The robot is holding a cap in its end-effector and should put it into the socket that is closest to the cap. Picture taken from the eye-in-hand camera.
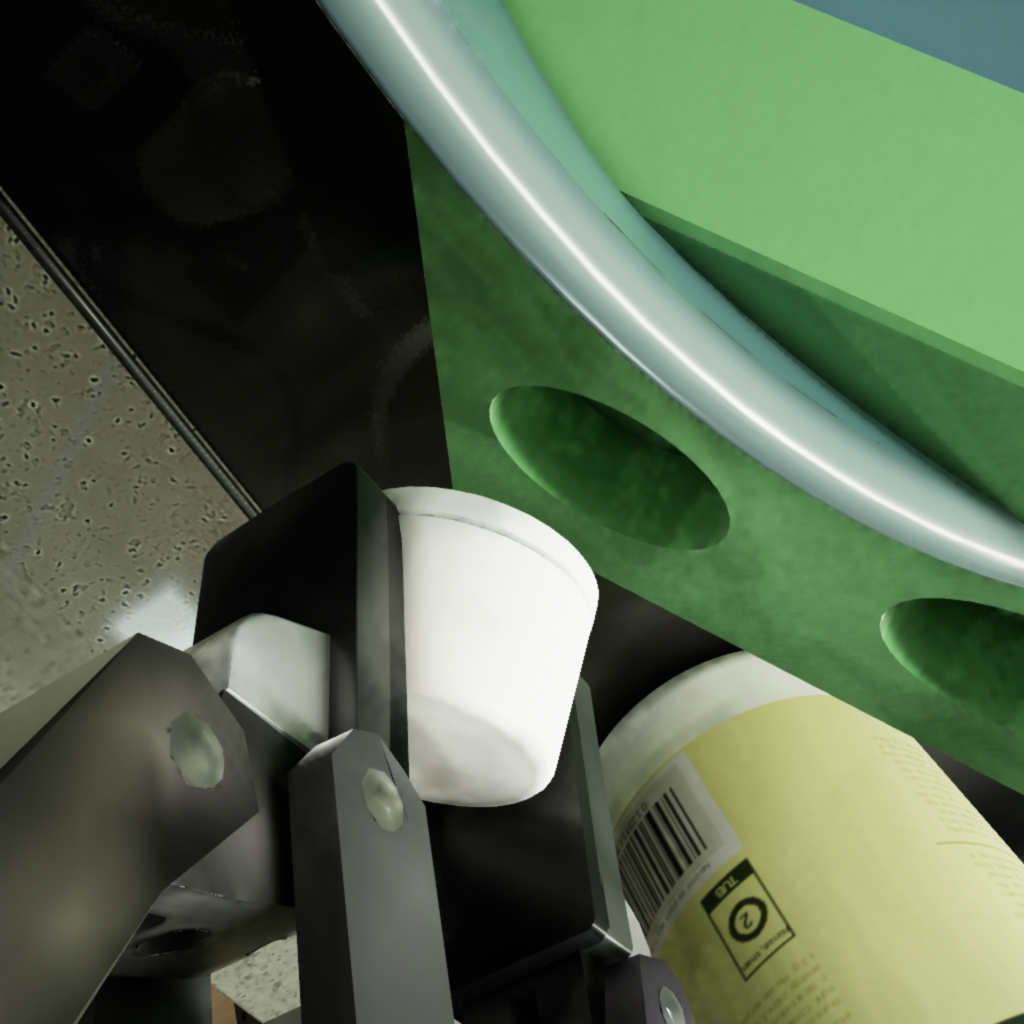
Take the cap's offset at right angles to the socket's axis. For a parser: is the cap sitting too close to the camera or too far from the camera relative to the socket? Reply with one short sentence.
It is too close to the camera.
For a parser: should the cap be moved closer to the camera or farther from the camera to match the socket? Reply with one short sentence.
It should be moved farther from the camera.
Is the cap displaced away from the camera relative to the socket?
No
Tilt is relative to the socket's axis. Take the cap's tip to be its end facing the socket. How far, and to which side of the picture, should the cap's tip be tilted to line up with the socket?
12° to the right
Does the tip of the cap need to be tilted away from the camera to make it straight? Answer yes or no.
no
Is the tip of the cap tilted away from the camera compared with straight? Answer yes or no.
yes
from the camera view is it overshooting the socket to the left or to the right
to the left
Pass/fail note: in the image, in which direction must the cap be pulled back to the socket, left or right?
Right
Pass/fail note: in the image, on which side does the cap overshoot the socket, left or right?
Left
